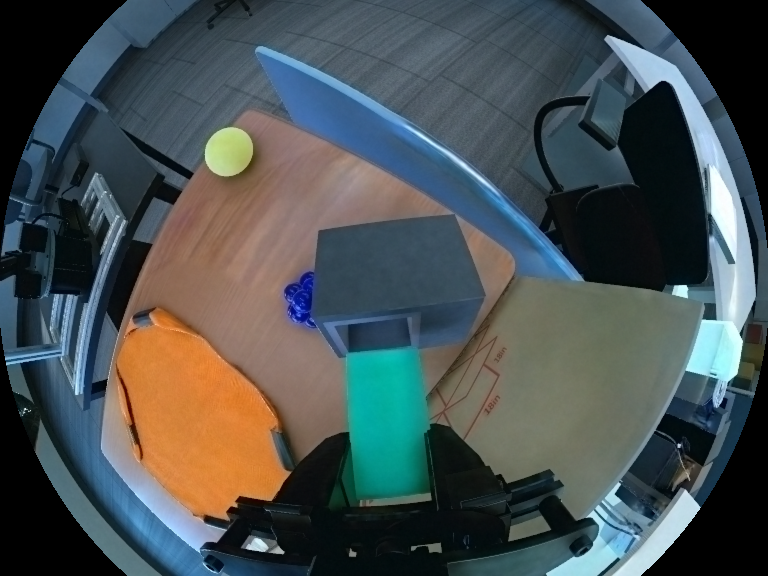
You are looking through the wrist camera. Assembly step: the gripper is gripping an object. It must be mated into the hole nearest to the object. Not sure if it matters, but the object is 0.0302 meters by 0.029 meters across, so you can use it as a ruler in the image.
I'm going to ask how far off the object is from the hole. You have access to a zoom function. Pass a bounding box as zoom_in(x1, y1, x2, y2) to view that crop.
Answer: zoom_in(210, 190, 540, 520)
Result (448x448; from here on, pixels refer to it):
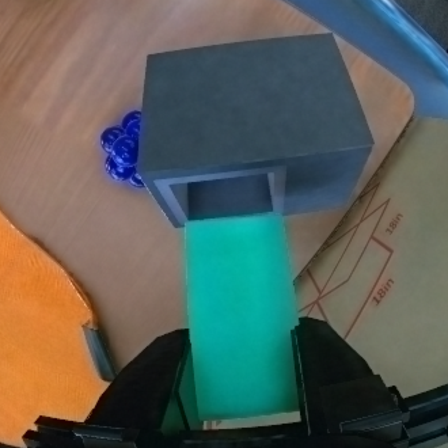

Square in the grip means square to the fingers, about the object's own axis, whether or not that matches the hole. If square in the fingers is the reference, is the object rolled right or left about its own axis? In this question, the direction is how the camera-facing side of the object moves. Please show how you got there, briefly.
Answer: Across its leading end, its midline runs from (189, 237) to (277, 230)
Square in the fingers, that would run from (190, 239) to (277, 228)
So it's rolled about 8° right
Answer: Right

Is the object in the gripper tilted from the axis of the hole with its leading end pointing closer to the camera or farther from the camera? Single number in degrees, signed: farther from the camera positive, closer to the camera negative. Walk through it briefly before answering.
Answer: If it were straight, the object would be seen about 71° from end-on
It's seen about 68° from end-on
Its rear end leans 71 - 68 = 3° closer to the camera, so its leading end points farther from the camera
Answer: 3

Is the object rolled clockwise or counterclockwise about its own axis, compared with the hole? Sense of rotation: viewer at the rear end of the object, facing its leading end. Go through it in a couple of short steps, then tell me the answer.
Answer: Across its leading end, its midline runs from (189, 237) to (277, 230)
Matched to the hole, that would run from (190, 238) to (277, 228)
So it's rolled about 5° clockwise
Answer: Clockwise

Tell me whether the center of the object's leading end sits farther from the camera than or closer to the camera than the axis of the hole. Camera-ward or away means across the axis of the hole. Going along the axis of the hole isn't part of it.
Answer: Closer

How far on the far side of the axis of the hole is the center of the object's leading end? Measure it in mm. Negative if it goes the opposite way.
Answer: -6.0

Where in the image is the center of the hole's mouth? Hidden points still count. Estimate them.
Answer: (226, 199)

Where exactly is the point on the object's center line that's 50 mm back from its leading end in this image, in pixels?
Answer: (248, 381)

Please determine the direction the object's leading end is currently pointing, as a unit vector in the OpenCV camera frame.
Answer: [-0.09, -0.79, 0.61]

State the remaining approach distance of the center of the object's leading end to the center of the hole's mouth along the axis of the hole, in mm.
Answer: 16.0 mm

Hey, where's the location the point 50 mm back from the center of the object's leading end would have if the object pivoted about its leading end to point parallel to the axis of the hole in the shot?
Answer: (248, 381)

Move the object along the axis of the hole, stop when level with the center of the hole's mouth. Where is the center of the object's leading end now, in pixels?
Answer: (230, 192)
